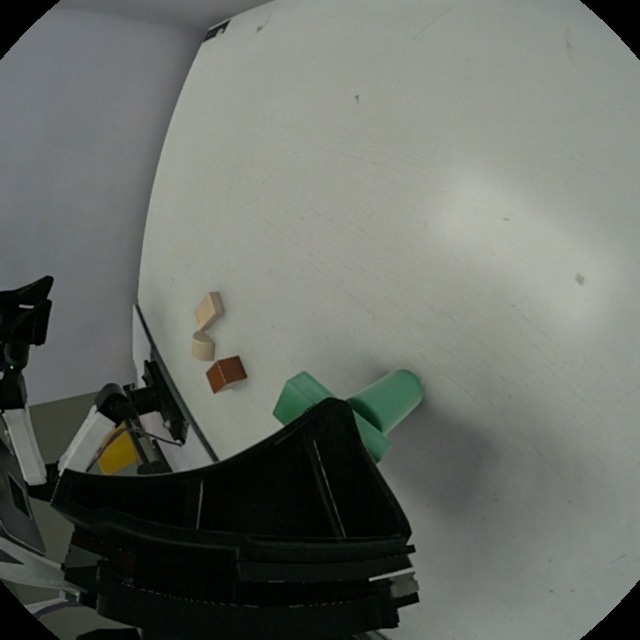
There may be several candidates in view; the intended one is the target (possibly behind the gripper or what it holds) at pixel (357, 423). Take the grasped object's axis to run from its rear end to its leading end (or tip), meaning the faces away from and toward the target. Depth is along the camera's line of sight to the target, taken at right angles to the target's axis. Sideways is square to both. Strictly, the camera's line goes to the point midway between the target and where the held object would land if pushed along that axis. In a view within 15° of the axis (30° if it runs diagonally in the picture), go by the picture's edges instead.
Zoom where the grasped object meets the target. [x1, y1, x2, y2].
[260, 370, 420, 530]
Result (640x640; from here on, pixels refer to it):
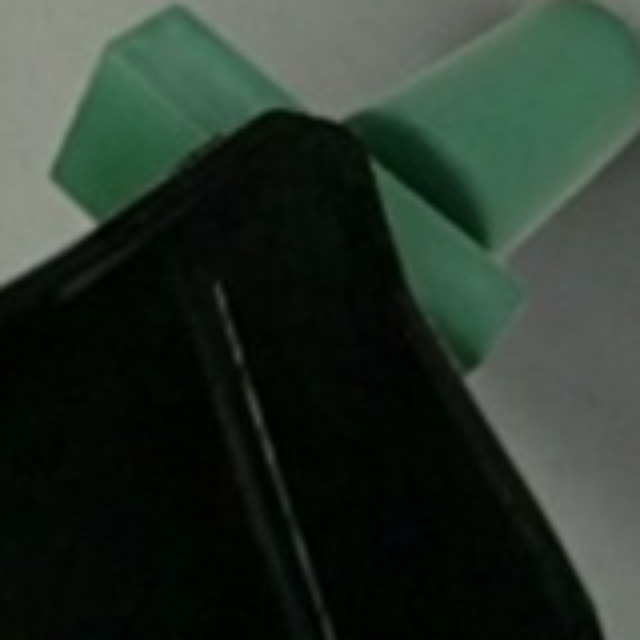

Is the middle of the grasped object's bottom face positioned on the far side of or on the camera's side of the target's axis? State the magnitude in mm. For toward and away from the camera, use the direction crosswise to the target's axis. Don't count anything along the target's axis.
3.4 mm to the far side

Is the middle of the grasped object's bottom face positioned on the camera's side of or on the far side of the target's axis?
Far side

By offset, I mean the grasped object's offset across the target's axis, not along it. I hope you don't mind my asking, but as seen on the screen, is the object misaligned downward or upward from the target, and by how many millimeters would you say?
Upward, 7.5 mm

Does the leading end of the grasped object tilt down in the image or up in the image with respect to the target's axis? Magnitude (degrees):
8 deg up

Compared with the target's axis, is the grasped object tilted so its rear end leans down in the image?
Yes
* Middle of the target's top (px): (391, 213)
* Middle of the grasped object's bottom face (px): (306, 205)
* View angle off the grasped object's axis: 46 deg
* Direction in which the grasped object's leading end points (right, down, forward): [0.57, -0.24, 0.79]
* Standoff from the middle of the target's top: 9.5 mm
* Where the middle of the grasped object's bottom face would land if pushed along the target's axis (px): (347, 179)
